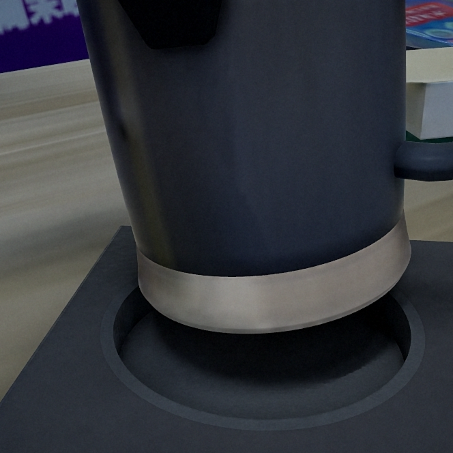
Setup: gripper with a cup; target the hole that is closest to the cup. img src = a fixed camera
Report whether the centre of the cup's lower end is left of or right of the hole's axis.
Right

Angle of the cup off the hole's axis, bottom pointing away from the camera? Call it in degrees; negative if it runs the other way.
-2

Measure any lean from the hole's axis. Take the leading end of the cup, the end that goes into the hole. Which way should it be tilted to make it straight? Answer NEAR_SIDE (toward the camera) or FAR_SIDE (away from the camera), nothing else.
FAR_SIDE

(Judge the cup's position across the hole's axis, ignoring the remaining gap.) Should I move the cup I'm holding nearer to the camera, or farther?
I should move it nearer.

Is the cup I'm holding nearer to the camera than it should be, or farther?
It's farther than it should be.

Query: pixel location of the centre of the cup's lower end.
(270, 264)

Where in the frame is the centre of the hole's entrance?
(258, 318)

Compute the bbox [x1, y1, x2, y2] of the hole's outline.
[113, 250, 410, 418]

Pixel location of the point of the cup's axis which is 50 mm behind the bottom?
(249, 105)

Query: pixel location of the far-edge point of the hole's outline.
(260, 248)

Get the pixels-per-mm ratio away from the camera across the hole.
2.0

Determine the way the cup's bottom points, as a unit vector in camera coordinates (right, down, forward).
[0.17, 0.88, 0.44]

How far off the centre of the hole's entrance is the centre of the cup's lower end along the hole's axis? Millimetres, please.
6.6 mm

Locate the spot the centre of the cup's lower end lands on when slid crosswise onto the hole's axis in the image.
(258, 299)

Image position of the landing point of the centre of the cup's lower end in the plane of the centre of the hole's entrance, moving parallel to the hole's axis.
(270, 282)

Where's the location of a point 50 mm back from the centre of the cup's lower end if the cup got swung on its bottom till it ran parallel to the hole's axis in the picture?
(273, 105)
